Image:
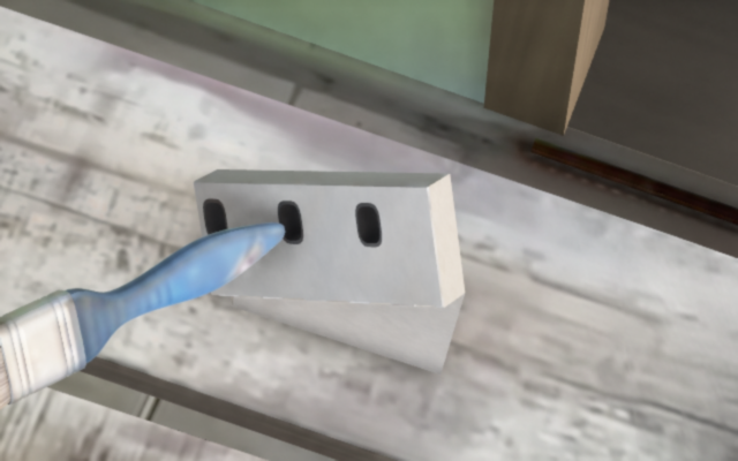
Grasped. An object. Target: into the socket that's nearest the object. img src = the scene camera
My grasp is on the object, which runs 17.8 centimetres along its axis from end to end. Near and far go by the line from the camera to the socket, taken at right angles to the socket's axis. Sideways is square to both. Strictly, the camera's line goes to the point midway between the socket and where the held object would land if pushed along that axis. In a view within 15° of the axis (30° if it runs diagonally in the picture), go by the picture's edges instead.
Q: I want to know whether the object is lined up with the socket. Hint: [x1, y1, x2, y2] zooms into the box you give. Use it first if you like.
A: [190, 160, 320, 290]
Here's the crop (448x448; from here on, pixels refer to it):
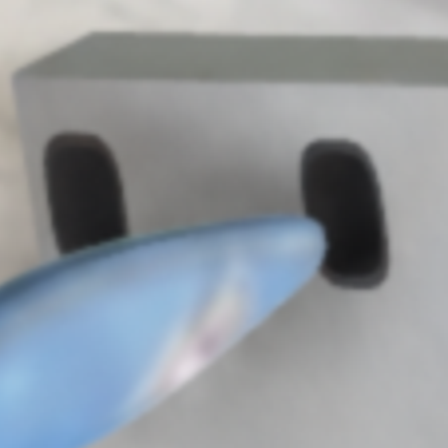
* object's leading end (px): (318, 234)
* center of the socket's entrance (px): (344, 214)
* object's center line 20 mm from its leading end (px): (187, 296)
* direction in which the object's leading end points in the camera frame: [0.66, -0.33, 0.68]
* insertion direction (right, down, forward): [0.49, -0.30, 0.81]
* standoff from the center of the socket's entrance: 8.3 mm
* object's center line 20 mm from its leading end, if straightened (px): (217, 292)
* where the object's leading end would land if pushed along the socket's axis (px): (359, 210)
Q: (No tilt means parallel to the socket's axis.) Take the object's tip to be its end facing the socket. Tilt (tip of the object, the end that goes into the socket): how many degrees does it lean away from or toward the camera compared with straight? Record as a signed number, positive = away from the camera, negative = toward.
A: -12°
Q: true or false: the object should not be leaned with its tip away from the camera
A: false
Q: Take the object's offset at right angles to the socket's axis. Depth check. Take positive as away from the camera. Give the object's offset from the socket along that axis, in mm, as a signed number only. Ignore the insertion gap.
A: -1.9
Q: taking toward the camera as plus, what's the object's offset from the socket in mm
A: +1.9 mm
